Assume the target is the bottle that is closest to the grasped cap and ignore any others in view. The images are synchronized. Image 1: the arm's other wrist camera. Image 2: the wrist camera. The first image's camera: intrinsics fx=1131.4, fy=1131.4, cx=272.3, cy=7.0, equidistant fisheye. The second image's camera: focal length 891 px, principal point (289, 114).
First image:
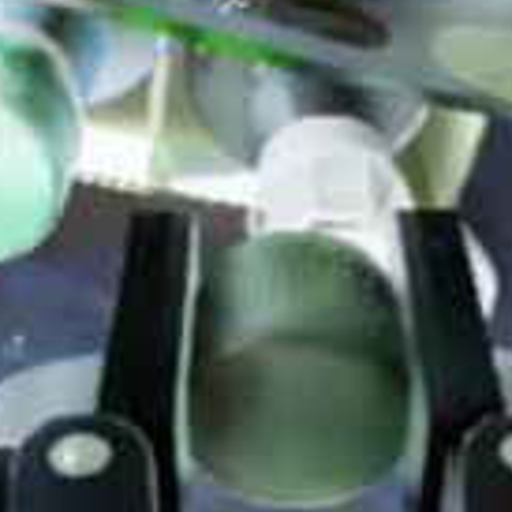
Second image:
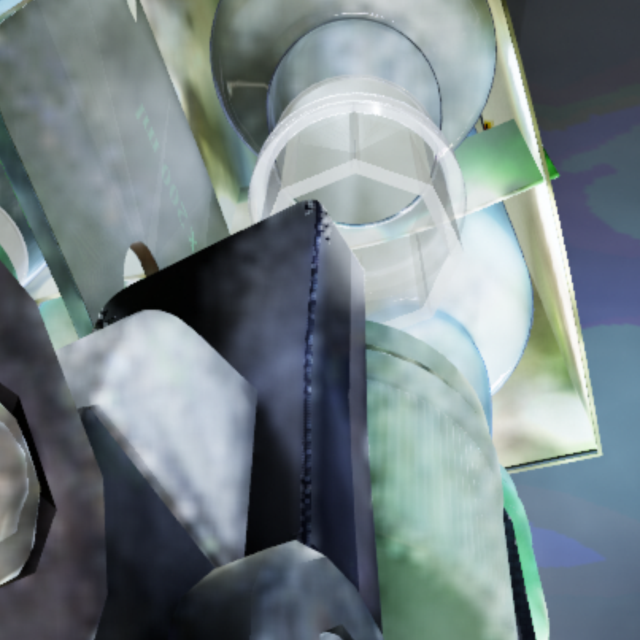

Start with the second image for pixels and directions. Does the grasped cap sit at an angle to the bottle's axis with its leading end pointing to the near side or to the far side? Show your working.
Leading end at (338, 436)
10 mm back along its center line: (331, 533)
If it were straight, that would be at (338, 529)
The difference has a component of 4.3 px to the far side
At about 10.3 px/mm, that's 4.3 / 10.3 = 0.4 mm
Its tail end leans asin(0.4 / 10) = 2° that way, so its leading end points to the near side
So: Near side

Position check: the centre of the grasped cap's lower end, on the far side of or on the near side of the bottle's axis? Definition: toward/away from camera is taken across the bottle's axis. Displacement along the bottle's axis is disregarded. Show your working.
The second image: leading end at (338, 436), bottle at (358, 255)
The first image: leading end at (295, 320), bottle at (335, 272)
Let g be the gap along the axis, d the offset away from the second image's camera, and s the offset to the right in the second image
s ≈ -2.0 mm
In the second image it looks 15.2 mm out along the axis: 0.5 g + 0.87 d + 0.02 s = 15.2
In the first image it looks 5.1 mm out along the axis: 0.59 g - 0.46 d + 0.67 s = 5.1
Solving: g = 17.0 mm, d = 7.8 mm
So: Far side

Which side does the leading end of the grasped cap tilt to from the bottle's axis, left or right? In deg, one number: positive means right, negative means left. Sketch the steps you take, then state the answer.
Leading end at (338, 436)
10 mm back along its center line: (331, 533)
If it were straight, that would be at (338, 529)
The difference has a component of 7.6 px left
At about 13.42 px/mm, that's 7.6 / 13.42 = 0.6 mm
Its tail end leans asin(0.6 / 10) = 3° that way, so its leading end points right
So: +3
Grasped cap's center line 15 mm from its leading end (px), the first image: (297, 398)
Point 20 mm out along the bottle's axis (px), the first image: (345, 370)
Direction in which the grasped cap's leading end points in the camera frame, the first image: [0.00, -0.32, 0.95]
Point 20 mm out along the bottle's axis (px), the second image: (362, 383)
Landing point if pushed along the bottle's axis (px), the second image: (339, 321)
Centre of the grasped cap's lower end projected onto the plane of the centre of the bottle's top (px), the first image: (291, 239)

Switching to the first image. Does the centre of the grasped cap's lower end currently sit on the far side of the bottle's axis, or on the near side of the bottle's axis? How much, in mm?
5.9 mm to the near side

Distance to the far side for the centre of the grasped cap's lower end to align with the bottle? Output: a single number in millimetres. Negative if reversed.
+5.9
